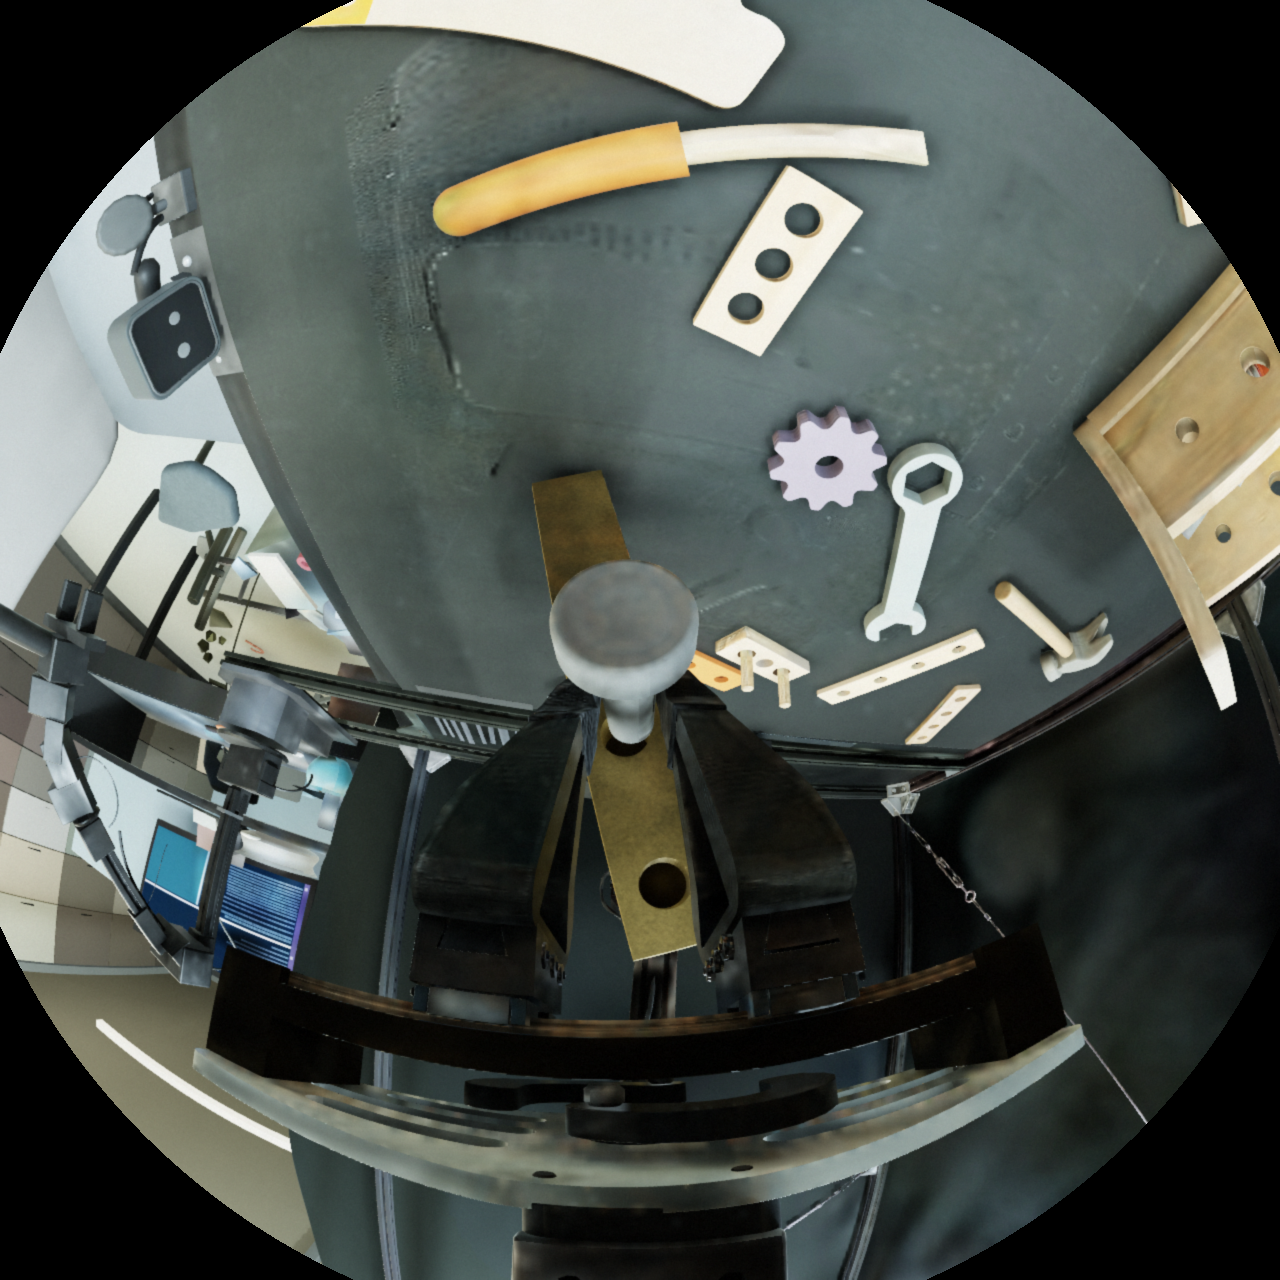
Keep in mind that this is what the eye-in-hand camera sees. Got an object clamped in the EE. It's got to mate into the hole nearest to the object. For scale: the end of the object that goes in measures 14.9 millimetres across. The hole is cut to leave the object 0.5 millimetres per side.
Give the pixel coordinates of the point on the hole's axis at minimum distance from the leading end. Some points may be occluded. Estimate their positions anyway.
(624,724)
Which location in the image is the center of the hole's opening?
(624,733)
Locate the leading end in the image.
(631,723)
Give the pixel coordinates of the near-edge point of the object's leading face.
(632,744)
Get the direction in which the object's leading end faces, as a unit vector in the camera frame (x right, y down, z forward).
[0.01, 0.57, 0.82]
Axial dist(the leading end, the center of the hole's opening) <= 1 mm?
no
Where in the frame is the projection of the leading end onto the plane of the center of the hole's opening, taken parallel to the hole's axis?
(631,732)
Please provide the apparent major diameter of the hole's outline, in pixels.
49 px
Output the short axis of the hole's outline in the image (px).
46 px
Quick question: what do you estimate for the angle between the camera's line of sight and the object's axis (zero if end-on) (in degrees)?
25°
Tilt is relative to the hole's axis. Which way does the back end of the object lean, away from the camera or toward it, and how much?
Away from the camera, 4 degrees.
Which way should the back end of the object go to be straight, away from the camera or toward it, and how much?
Toward the camera, 4 degrees.
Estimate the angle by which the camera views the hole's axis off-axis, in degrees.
20°
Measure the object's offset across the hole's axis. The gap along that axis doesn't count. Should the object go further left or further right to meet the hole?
left
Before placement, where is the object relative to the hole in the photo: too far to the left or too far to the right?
It's too far to the right.
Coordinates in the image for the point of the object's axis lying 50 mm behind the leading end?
(624,626)
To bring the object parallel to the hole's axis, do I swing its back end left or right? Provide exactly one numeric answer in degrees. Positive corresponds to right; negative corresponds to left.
0
